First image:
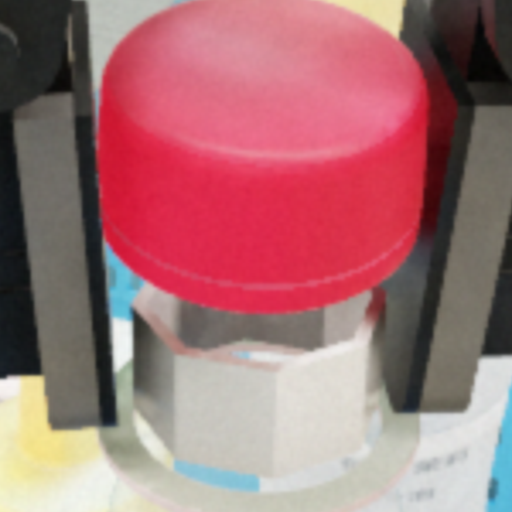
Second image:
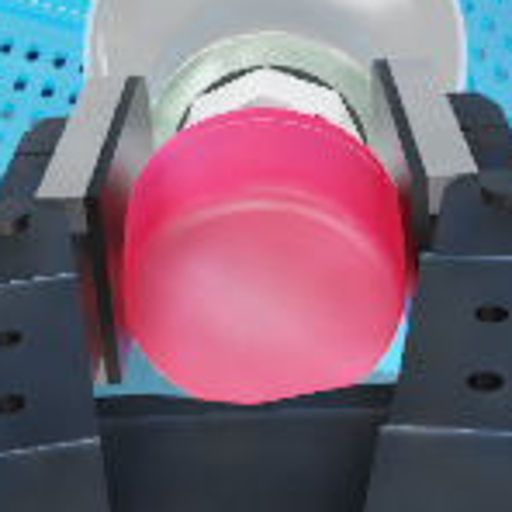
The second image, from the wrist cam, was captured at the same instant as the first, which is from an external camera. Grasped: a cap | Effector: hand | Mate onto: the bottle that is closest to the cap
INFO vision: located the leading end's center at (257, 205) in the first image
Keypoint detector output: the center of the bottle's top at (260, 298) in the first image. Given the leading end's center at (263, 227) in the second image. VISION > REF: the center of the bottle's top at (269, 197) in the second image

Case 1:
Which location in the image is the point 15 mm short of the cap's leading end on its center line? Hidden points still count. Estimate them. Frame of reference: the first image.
(264, 74)
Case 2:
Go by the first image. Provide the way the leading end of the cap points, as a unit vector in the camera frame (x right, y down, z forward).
[-0.02, 0.79, 0.61]
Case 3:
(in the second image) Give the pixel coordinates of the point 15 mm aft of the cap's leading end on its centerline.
(263, 304)
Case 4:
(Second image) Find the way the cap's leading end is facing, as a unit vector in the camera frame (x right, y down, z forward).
[0.03, -0.46, 0.89]
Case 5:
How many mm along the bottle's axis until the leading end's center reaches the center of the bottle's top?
10.2 mm
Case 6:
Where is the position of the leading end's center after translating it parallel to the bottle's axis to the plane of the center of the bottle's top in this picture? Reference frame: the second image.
(264, 195)
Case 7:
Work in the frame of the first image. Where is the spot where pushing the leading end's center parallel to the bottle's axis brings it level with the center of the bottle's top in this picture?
(255, 297)
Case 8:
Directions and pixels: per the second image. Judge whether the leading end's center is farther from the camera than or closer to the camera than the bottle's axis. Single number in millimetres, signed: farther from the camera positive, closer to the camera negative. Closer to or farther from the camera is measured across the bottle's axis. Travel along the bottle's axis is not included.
-0.2
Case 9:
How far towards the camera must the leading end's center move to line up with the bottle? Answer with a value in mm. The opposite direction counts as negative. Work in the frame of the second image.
-0.2
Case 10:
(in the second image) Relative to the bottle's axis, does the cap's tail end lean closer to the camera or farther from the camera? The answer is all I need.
farther
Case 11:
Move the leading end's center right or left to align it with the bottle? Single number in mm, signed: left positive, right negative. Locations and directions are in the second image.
-0.5
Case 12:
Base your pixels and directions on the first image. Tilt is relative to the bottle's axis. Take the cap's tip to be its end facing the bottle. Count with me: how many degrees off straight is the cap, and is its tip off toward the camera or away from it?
10 degrees, away from the camera.
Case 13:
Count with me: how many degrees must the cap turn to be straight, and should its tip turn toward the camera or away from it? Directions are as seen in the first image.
10 degrees, toward the camera.
